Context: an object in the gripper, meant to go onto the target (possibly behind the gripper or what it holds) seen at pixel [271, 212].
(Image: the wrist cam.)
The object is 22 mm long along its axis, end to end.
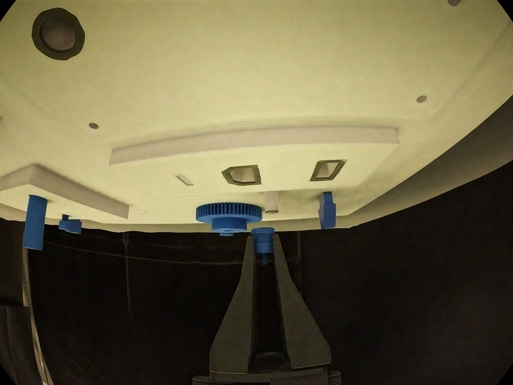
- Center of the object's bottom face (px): (262, 228)
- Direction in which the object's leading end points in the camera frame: [-0.05, -0.95, 0.30]
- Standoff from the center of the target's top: 10 mm
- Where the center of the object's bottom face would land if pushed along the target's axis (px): (262, 213)
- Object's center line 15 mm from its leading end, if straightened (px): (263, 252)
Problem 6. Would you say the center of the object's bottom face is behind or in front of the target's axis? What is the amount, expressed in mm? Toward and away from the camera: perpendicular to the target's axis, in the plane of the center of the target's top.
Can't tell exactly from this view: probably between 5 mm in front and 9 mm behind. A closer look or another angle would help.
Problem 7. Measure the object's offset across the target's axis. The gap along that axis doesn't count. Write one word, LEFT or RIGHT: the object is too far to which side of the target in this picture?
LEFT
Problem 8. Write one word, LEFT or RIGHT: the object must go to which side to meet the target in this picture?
RIGHT
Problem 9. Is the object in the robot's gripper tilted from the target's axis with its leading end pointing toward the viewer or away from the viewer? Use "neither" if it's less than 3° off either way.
neither
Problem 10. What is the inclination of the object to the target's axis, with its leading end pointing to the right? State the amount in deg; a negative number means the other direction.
-1.2
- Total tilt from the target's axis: 1.3°
